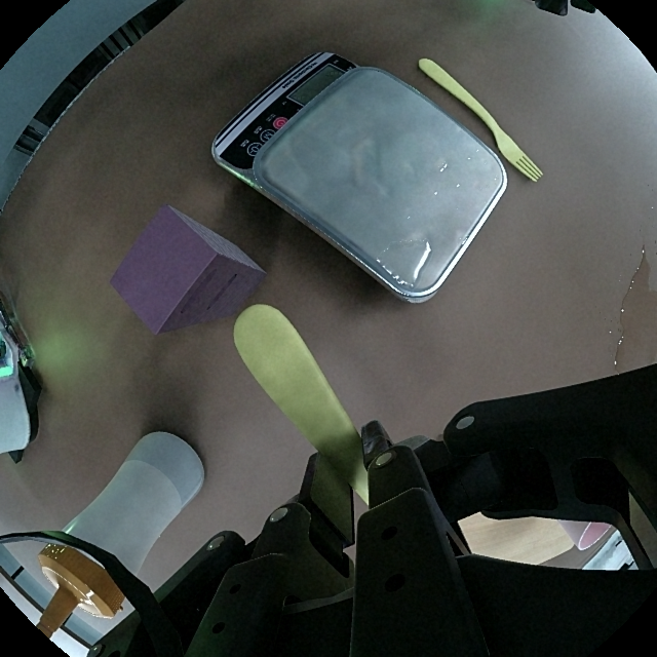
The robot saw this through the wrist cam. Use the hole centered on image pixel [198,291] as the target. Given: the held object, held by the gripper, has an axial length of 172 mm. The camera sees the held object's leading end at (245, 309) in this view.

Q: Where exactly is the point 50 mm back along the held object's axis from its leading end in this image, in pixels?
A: (321, 421)

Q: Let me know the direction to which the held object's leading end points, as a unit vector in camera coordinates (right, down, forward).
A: [-0.57, -0.82, 0.05]

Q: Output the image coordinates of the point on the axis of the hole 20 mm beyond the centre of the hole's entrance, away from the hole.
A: (232, 324)

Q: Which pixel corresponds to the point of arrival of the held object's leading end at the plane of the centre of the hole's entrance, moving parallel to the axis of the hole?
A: (206, 273)

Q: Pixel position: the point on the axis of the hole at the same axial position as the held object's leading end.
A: (234, 326)

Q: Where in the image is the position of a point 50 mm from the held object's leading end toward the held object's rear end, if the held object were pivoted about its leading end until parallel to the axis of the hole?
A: (343, 396)

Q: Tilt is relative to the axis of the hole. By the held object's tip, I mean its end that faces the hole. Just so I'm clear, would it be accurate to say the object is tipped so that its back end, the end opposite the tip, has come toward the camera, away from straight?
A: Yes

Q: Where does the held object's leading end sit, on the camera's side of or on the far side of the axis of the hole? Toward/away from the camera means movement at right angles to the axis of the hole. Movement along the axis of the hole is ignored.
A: Camera's side

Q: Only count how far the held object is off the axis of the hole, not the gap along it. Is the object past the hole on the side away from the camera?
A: No
